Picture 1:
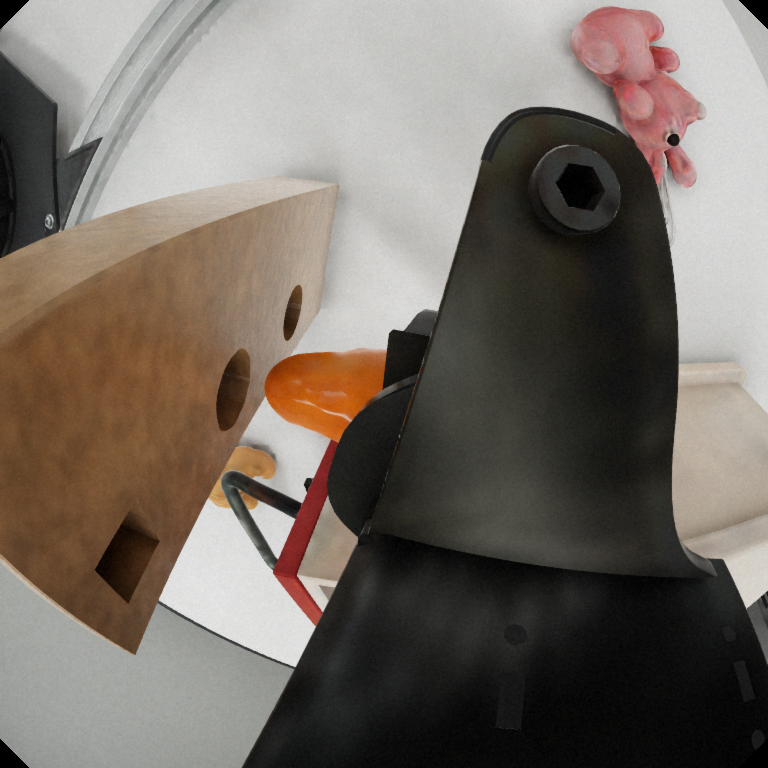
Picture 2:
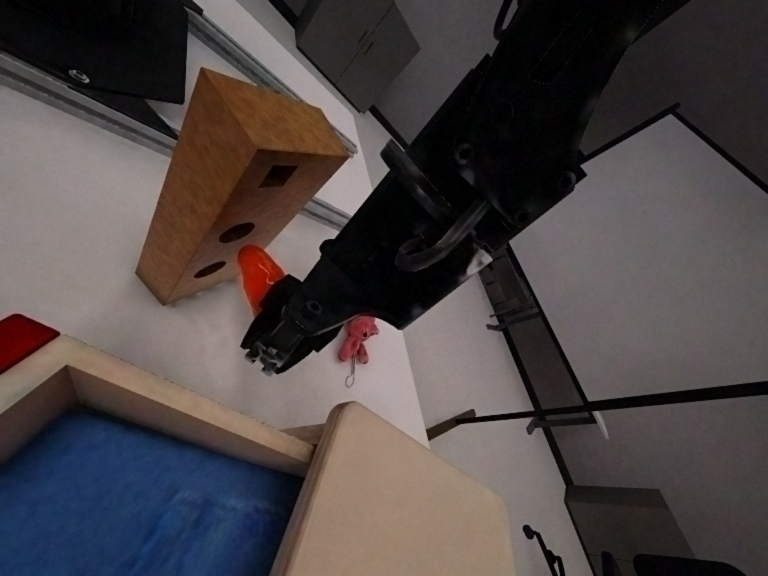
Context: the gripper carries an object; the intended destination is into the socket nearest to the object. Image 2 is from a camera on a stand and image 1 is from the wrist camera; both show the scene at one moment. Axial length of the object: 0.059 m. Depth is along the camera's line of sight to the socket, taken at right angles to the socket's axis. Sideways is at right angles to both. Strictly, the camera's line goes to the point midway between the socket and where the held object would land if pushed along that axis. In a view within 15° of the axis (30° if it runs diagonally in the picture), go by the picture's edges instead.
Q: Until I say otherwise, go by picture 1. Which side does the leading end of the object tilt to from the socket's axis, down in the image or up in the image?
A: Down
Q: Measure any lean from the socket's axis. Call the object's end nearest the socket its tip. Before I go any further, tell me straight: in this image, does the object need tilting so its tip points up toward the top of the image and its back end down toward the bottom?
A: Yes
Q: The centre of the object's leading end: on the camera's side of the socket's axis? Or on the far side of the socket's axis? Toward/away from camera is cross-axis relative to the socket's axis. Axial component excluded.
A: Far side
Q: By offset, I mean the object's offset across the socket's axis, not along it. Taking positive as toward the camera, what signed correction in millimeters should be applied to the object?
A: +1.5 mm
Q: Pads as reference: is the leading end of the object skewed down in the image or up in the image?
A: Up
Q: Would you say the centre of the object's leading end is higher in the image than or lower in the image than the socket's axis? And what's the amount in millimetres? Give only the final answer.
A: 3.3 mm higher
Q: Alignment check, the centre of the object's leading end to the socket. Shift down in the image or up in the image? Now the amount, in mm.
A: 3.3 mm down
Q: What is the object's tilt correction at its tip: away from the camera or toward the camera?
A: The tip needs 9° away from the camera.
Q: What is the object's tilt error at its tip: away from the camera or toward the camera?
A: The tip is off by 9° toward the camera.
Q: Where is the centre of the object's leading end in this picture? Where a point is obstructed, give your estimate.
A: [265, 382]
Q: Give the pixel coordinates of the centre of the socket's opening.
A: [234, 390]
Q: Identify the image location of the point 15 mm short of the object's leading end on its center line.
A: [329, 394]
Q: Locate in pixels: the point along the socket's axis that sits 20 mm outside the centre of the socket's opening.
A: [317, 411]
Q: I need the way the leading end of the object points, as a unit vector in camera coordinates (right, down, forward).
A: [-0.97, -0.17, -0.19]
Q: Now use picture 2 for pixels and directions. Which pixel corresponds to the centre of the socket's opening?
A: [237, 232]
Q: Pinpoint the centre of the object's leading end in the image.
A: [245, 245]
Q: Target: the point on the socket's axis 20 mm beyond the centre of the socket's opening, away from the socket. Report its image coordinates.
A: [262, 265]
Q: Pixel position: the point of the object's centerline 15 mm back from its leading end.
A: [260, 271]
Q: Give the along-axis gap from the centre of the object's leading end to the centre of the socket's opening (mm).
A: 6.4
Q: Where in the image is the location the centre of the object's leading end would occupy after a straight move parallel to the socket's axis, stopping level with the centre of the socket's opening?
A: [238, 235]
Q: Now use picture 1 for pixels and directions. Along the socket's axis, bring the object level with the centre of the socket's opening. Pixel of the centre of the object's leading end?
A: [239, 376]
